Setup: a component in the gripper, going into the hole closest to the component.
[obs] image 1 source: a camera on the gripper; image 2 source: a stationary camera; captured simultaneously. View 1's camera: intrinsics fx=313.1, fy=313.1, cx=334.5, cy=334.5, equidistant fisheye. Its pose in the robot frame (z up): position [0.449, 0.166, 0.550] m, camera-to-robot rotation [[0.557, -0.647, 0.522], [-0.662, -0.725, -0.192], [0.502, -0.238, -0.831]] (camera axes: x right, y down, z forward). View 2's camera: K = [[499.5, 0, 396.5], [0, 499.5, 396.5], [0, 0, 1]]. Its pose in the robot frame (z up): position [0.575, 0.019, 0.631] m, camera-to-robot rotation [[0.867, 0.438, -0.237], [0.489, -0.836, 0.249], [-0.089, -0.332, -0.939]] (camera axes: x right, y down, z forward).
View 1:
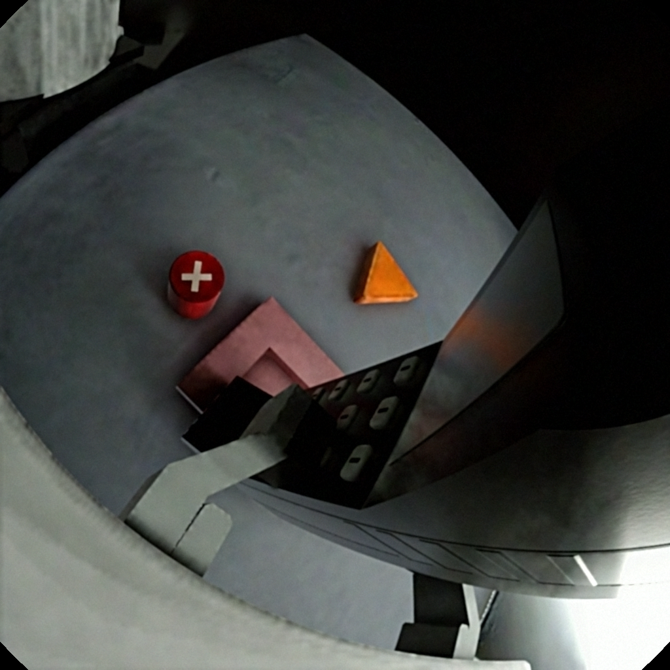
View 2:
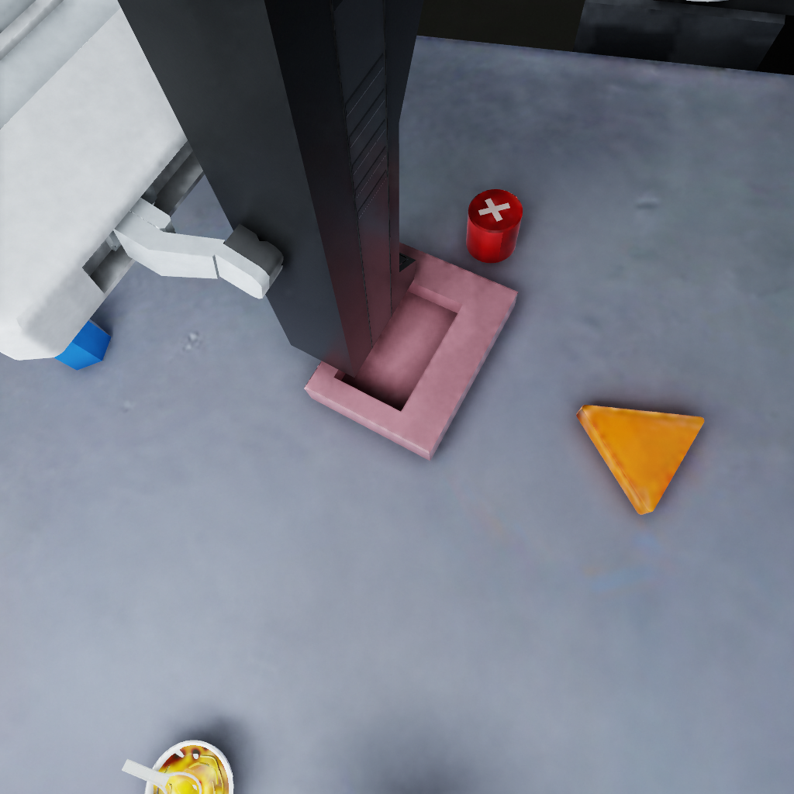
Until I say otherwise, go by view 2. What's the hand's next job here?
Tilt the component's back end 4 deg to the left and 3 deg away from the viewer, pivoting on its leading end. Move the component 20.2 mm to the right and 23.6 mm toward the viewer. Then slide it straight in.
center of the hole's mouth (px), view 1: (289, 415)
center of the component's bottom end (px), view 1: (253, 453)
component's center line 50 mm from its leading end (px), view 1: (293, 456)
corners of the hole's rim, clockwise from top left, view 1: (269, 346), (349, 427), (310, 480), (219, 399)
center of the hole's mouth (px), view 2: (399, 340)
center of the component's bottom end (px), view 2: (353, 311)
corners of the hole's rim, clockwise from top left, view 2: (397, 275), (463, 304), (401, 411), (333, 377)
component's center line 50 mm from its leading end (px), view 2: (345, 261)
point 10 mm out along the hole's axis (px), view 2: (397, 332)
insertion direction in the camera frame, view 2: [0.09, 0.33, 0.94]
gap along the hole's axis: 3.4 mm
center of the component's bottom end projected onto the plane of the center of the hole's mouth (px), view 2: (354, 314)
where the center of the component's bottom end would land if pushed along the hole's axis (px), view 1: (252, 452)
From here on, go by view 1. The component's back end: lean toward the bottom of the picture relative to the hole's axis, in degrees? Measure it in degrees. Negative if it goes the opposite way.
-5
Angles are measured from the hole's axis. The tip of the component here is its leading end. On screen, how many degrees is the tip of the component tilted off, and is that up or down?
5°, down
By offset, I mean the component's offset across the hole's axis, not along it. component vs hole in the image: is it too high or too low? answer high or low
low
